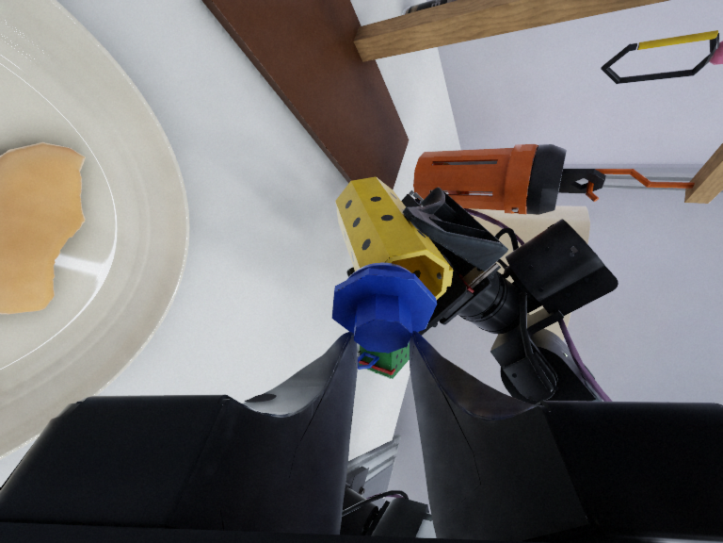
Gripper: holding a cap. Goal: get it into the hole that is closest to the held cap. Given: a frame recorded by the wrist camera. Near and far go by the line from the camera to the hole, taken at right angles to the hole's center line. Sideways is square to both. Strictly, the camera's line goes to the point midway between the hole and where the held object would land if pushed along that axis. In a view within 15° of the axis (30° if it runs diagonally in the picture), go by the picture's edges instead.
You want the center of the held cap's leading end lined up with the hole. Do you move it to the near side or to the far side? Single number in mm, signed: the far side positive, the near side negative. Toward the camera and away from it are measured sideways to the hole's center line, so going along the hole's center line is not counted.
13.9
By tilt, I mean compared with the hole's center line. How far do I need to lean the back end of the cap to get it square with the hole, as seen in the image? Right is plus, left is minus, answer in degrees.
16.4°
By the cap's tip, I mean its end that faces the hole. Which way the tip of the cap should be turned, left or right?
It should be turned to the left.
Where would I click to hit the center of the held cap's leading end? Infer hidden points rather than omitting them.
(382, 288)
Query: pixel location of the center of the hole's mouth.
(407, 287)
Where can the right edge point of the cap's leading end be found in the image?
(417, 279)
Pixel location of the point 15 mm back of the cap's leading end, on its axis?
(382, 311)
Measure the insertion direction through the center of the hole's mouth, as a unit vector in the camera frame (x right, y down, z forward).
[-0.22, -0.60, 0.77]
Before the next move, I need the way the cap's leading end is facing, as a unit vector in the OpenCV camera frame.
[0.05, -0.69, 0.72]
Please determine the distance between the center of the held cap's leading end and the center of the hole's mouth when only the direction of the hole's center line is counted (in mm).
6.0 mm
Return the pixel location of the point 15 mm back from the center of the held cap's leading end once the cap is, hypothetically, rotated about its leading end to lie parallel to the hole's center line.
(391, 309)
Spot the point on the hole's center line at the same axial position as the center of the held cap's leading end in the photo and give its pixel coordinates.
(411, 295)
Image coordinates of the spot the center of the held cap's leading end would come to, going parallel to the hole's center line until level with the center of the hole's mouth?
(379, 280)
